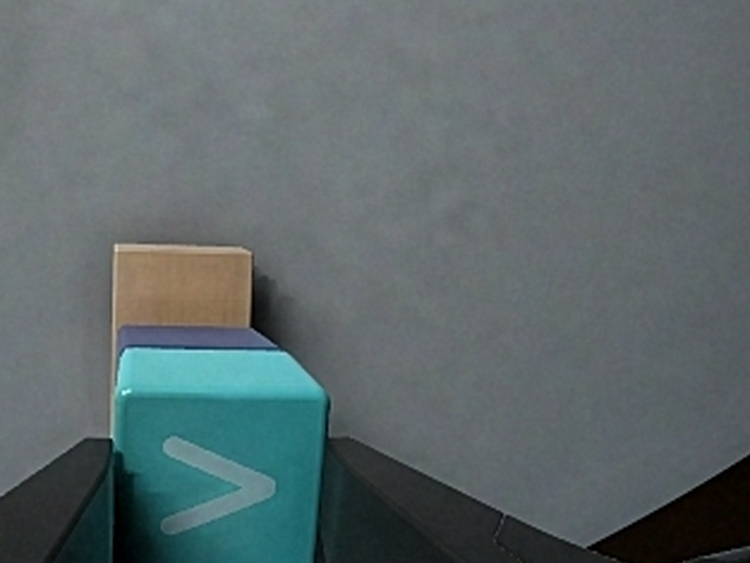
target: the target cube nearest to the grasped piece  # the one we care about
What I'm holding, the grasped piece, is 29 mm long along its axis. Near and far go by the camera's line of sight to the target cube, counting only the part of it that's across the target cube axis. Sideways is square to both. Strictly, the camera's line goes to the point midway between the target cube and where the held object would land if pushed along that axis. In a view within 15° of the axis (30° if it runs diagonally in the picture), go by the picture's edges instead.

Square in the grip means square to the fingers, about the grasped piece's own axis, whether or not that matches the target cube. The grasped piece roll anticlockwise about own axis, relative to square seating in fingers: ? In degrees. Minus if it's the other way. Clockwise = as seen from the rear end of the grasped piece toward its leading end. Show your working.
Across its leading end, its midline runs from [118, 429] to [287, 431]
Square in the fingers, that would run from [118, 430] to [287, 430]
So it's rolled about 1° clockwise
So: -1
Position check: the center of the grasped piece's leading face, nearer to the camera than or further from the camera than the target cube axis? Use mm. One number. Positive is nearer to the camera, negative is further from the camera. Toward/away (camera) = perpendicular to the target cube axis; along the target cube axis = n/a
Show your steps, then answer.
Leading end at [203, 431], target cube at [201, 428]
Gap along the axis ≈ 3.0 mm
Pushed straight on, it lands at [201, 426]
Its miss has a component of 1.5 px nearer to the camera
Scale that way ≈ 5.42 px/mm
Offset = 1.5 / 5.42 = 0.3 mm
So: +0.3
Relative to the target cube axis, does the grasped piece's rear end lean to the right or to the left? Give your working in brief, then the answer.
Leading end at [203, 431]
20 mm back along its center line: [214, 469]
If it were straight, that would be at [220, 466]
The difference has a component of 7.5 px to the left
At about 6.82 px/mm, that's 7.5 / 6.82 = 1.1 mm
Its rear end leans asin(1.1 / 20) = 3° that way, so its leading end points to the right
So: Left
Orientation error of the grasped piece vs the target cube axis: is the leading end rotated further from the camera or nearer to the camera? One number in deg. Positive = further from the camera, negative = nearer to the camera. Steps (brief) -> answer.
If it were straight, the grasped piece would be seen about 17° from end-on
It's seen about 17° from end-on
Its rear end leans 17 - 17 = 0°
So: 0
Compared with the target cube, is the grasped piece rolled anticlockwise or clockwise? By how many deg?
0°
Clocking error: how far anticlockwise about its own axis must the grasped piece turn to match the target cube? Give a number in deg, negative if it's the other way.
0
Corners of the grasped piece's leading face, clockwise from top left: [120, 346], [292, 349], [281, 509], [116, 507]
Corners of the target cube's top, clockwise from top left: [119, 344], [287, 347], [277, 505], [115, 505]
